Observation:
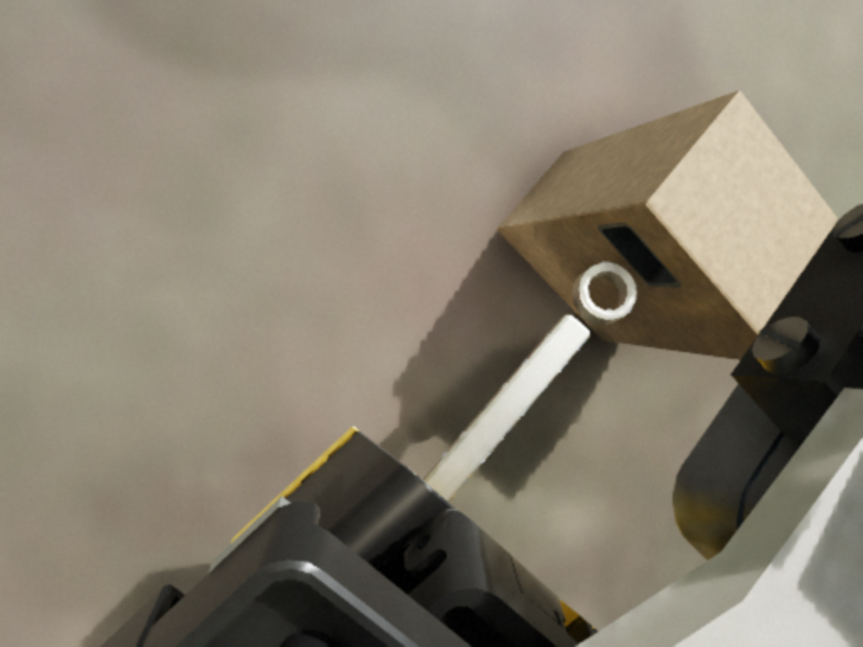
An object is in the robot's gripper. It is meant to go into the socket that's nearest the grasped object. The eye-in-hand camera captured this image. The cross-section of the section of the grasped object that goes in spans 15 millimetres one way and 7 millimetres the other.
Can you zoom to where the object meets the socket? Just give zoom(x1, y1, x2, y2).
zoom(440, 160, 700, 420)
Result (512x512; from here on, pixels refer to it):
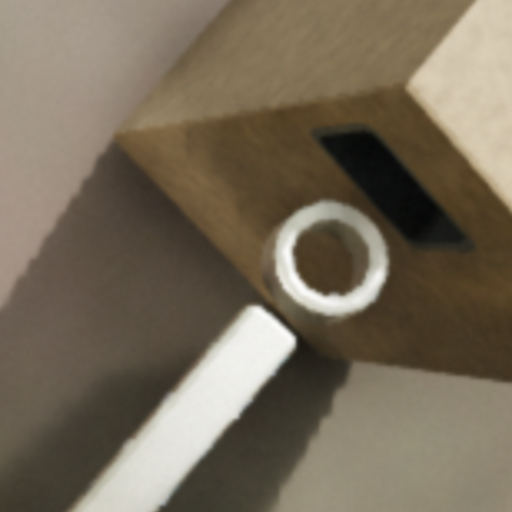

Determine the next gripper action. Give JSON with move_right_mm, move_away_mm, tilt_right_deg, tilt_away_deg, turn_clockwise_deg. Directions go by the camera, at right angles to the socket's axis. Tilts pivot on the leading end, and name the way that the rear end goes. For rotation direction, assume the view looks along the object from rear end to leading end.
{"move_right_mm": 0.6, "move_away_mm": -0.4, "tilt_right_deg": 1, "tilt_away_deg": -1, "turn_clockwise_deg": 20}

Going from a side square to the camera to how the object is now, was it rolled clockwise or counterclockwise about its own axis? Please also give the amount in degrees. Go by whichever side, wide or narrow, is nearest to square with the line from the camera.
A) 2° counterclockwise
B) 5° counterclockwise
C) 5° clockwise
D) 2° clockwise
C

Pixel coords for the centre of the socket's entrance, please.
(391,189)

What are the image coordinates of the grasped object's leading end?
(360,220)

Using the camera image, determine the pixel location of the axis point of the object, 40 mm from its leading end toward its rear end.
(160,454)

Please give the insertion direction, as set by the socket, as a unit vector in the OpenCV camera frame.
[0.64, -0.74, 0.17]

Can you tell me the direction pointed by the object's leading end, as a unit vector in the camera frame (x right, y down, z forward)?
[0.66, -0.73, 0.16]

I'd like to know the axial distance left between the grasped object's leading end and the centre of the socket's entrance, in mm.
5.9 mm

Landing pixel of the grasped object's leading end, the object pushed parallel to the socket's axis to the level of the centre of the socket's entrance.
(387,187)

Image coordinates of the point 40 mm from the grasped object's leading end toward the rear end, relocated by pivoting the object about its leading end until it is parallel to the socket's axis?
(165,458)

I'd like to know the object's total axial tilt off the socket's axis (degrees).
1°
